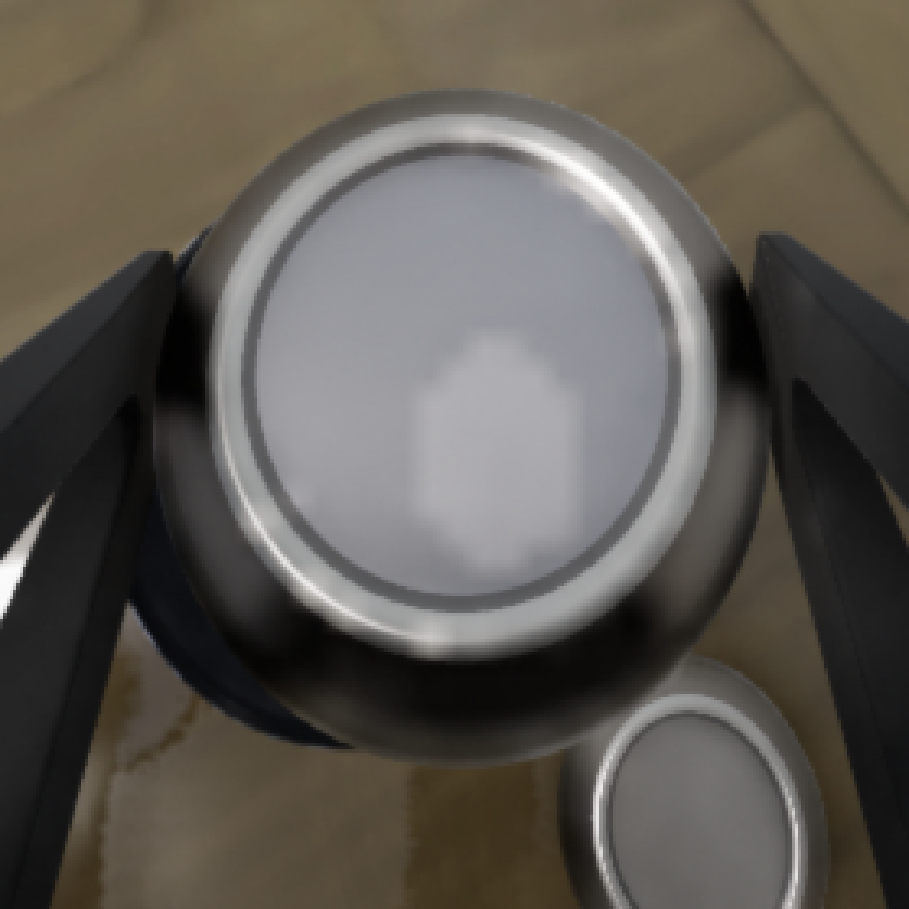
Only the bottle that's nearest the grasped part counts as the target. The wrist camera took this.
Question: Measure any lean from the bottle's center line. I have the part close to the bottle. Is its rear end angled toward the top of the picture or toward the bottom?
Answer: Top
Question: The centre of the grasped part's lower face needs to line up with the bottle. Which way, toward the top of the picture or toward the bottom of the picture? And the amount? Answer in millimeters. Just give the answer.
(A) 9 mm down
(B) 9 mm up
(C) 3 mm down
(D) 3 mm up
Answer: C
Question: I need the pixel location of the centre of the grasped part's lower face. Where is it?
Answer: (462, 376)
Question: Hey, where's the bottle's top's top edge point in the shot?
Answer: (378, 153)
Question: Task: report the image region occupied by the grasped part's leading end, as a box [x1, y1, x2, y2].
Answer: [162, 109, 760, 768]
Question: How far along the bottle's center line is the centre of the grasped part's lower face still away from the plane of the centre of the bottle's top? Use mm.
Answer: Unclear from nearly end-on: about 4 to 17 mm. A side view would help.
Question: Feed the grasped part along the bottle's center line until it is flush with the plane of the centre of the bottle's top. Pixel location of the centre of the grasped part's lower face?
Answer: (462, 384)
